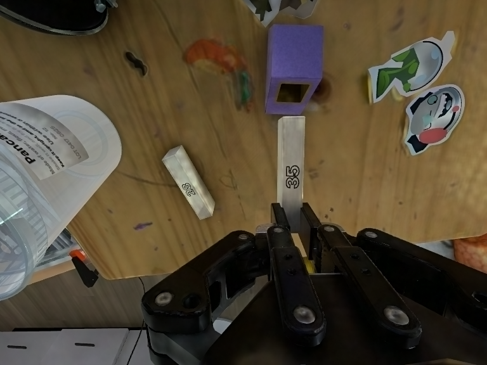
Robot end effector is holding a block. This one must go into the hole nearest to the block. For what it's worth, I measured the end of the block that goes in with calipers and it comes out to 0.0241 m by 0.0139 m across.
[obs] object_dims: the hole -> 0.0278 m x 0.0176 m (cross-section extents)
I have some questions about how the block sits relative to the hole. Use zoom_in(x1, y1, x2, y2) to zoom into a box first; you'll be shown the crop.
zoom_in(190, 20, 450, 280)
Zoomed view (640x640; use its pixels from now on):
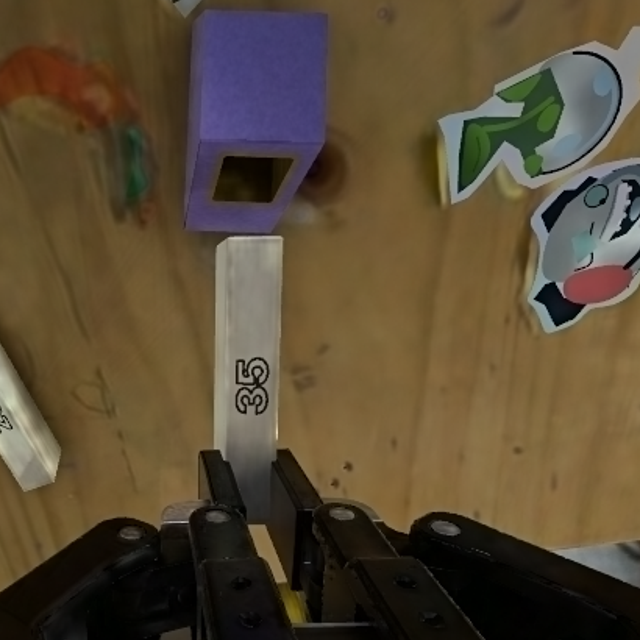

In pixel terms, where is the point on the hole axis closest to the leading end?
(247, 245)

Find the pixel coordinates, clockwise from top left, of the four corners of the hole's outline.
(224, 155), (294, 158), (271, 202), (212, 200)

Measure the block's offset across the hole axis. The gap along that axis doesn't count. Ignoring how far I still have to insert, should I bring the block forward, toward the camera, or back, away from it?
I should bring it back.

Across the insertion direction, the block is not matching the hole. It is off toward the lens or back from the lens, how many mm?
Toward the lens, 4.0 mm.

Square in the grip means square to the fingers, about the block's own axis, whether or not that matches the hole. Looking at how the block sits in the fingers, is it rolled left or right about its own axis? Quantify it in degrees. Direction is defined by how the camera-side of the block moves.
0°

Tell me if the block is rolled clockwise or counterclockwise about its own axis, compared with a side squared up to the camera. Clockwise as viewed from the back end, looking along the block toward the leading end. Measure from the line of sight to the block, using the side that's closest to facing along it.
clockwise

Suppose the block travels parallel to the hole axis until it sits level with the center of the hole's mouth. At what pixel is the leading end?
(249, 174)

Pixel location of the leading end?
(247, 240)

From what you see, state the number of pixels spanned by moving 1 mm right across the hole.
3.7

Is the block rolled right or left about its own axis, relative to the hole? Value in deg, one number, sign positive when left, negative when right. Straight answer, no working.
0

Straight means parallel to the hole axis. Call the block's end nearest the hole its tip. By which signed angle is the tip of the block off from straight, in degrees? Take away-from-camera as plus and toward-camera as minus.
-14°

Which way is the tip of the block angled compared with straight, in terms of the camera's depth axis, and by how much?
Toward the camera, 14°

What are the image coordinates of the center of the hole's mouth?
(249, 181)

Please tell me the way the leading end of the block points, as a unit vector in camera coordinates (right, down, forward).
[-0.01, -0.99, -0.17]

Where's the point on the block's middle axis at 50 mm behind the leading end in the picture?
(243, 424)

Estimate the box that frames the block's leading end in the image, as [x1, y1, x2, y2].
[215, 235, 284, 244]

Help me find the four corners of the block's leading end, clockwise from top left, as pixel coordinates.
(215, 244), (227, 236), (284, 235), (264, 244)
